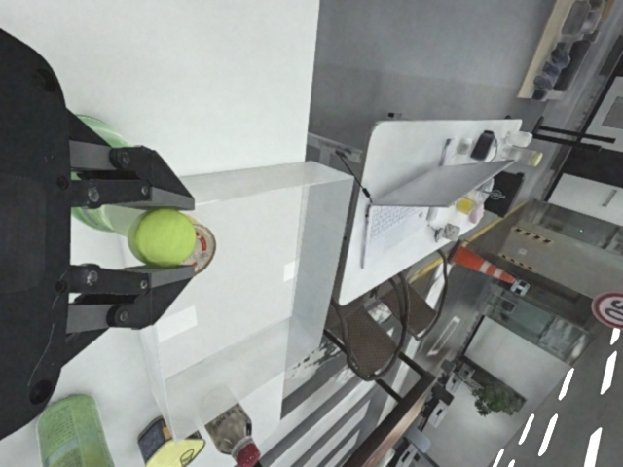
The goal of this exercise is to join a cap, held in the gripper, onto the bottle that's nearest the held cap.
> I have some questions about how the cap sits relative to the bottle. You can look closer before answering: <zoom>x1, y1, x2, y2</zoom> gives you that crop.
<zoom>100, 180, 240, 320</zoom>
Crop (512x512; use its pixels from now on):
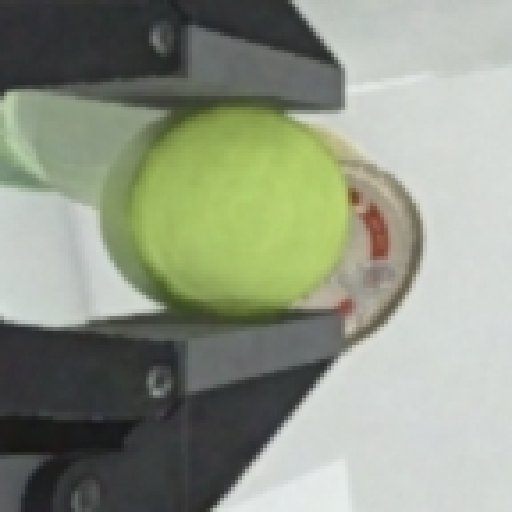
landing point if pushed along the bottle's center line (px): [156, 137]
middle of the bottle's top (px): [130, 137]
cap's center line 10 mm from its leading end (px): [244, 210]
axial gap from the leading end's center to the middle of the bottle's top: 26.8 mm

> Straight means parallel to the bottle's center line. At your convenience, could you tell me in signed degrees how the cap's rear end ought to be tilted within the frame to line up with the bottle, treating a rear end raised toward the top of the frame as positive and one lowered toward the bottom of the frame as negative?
-24°

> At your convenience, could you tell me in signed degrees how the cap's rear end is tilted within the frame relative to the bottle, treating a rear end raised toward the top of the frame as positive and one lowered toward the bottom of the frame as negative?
+24°
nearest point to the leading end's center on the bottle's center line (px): [188, 212]
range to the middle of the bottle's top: 19.6 cm
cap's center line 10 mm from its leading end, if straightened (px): [241, 242]
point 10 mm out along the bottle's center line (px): [151, 164]
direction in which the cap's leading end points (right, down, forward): [-0.74, 0.01, 0.68]
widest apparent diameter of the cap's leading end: 222 px
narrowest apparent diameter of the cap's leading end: 209 px

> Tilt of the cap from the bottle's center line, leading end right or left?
left
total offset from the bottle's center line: 3.6 mm
